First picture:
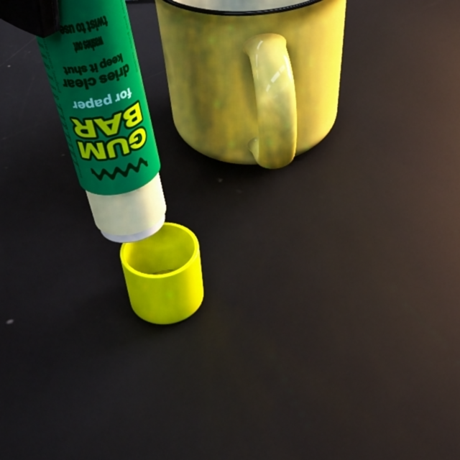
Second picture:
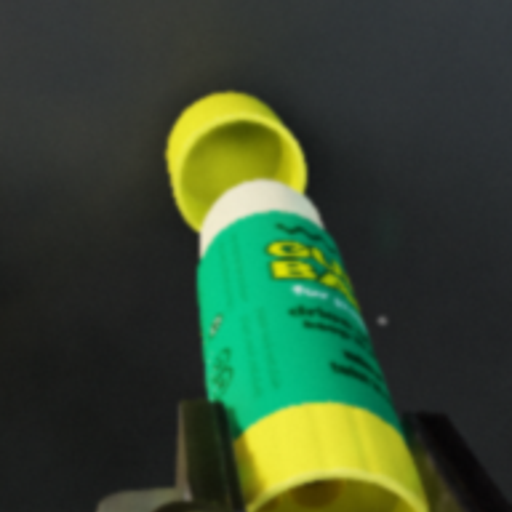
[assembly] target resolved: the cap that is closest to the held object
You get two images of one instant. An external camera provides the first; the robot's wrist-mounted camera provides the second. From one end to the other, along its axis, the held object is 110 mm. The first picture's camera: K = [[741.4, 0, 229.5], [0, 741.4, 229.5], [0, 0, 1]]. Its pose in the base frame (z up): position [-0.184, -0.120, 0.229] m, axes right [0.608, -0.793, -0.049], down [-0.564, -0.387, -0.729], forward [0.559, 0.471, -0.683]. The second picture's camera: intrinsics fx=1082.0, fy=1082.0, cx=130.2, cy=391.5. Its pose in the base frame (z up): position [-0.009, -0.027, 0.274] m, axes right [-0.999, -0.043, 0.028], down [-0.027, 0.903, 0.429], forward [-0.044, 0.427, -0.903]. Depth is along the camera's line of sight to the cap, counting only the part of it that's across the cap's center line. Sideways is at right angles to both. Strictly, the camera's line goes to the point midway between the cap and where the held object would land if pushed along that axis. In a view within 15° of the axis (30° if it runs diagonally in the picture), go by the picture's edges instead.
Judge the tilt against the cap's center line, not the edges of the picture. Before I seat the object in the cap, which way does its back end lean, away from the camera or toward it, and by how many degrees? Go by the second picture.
Away from the camera, by 5 degrees.
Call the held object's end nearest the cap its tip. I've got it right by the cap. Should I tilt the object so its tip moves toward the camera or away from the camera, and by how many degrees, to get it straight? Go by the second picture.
Tip away from the camera, 5°
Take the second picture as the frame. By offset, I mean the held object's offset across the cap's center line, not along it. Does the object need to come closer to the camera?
Yes.
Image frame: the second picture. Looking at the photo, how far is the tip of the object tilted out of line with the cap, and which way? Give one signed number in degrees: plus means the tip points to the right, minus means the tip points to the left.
5°
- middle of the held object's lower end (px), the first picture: [133, 223]
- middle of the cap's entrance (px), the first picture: [159, 248]
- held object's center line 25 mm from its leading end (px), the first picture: [118, 168]
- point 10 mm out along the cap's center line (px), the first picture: [156, 230]
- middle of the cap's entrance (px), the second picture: [239, 180]
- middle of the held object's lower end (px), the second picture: [259, 231]
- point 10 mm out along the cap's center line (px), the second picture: [245, 192]
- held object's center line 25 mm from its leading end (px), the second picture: [270, 281]
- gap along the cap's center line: 12 mm
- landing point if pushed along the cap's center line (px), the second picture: [252, 216]
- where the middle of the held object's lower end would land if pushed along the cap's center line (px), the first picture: [137, 245]
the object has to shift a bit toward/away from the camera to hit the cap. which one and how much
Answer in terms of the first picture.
toward, 4 mm
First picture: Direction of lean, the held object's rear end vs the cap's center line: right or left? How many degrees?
3° left
